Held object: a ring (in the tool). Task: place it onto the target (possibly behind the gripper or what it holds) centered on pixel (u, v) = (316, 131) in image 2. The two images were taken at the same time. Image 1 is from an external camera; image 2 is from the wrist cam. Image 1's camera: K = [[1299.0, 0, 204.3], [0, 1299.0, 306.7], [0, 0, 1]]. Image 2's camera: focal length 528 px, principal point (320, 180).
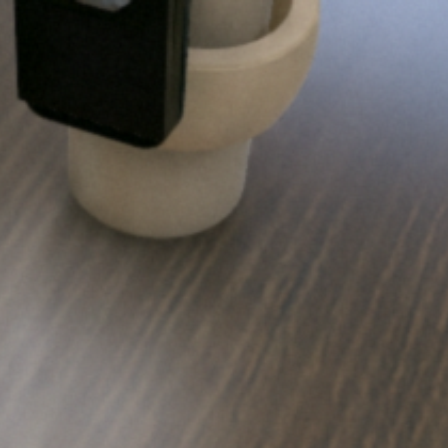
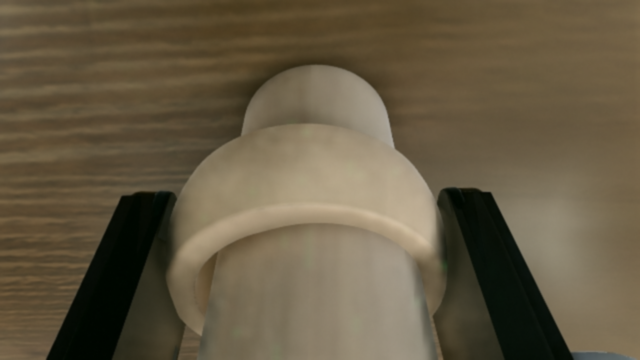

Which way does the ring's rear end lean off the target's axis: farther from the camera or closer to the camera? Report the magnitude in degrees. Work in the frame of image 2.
6° farther

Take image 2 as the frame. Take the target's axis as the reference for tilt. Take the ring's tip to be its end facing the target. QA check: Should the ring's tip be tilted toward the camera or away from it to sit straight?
The tip should be tilted 6° away from the camera.

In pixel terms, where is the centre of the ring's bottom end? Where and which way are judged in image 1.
(164, 57)

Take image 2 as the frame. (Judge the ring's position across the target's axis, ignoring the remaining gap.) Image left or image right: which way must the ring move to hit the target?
Image right

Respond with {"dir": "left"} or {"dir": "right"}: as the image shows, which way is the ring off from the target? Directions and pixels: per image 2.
{"dir": "left"}

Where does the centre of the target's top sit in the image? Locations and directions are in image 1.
(156, 173)

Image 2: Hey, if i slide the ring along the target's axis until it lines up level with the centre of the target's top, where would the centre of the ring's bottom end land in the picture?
(308, 132)

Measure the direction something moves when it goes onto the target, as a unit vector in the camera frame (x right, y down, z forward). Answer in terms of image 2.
[-0.01, -0.62, 0.78]

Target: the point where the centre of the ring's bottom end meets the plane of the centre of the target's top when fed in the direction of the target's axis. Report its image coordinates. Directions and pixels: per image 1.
(154, 180)

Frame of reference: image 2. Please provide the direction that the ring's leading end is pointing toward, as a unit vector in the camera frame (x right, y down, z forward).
[-0.02, -0.70, 0.71]

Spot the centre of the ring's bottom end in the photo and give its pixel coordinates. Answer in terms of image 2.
(306, 216)

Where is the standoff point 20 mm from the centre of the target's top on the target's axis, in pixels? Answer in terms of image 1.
(164, 79)

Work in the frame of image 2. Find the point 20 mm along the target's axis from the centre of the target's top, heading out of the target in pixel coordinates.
(316, 194)

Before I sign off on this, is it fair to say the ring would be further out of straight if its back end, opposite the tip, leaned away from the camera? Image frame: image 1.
No

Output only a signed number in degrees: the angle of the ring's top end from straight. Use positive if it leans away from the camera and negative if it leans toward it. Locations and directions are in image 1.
-2
